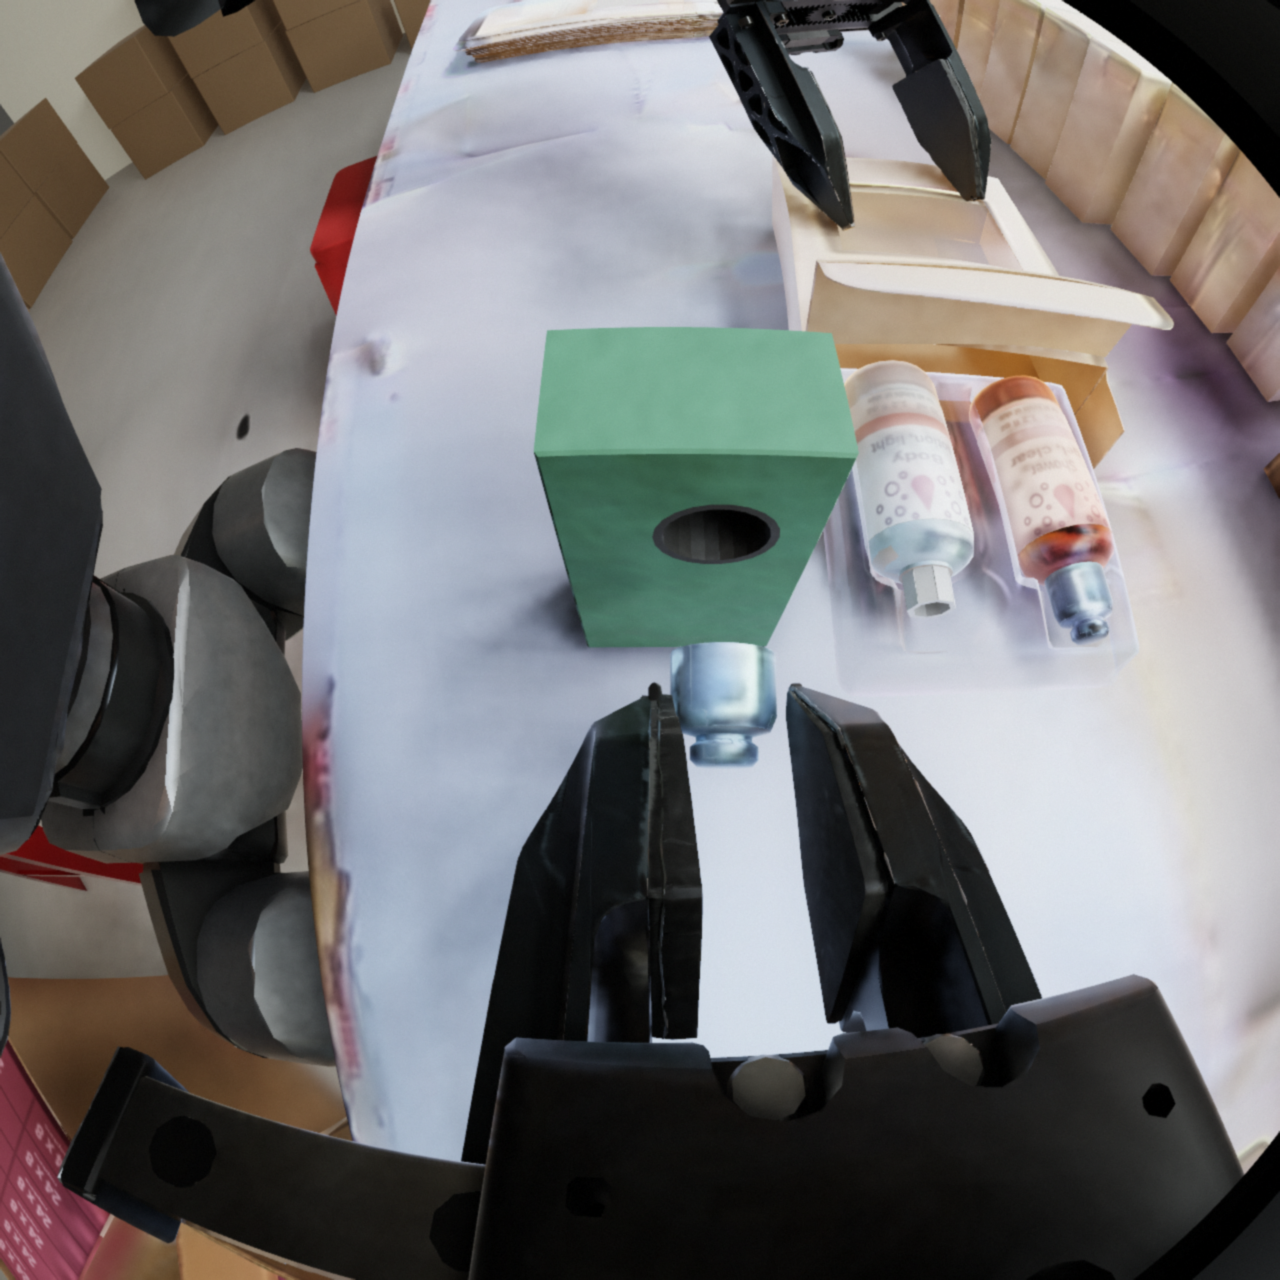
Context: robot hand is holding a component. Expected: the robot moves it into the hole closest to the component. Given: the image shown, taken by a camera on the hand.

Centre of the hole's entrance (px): [716, 536]
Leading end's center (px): [722, 654]
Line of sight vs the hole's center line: 61.8°
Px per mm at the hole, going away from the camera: 2.7
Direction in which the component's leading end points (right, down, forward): [0.01, -0.96, 0.27]
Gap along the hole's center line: 20.8 mm
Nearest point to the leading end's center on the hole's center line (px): [722, 650]
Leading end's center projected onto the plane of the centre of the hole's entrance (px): [717, 541]
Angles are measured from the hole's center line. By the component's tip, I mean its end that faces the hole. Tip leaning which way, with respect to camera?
Toward the camera.
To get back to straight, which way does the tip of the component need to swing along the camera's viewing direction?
Away from the camera
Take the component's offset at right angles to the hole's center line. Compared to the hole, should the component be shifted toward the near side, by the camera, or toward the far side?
Toward the near side, 1.8 mm.
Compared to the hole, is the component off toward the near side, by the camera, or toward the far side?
Toward the far side, 1.8 mm.
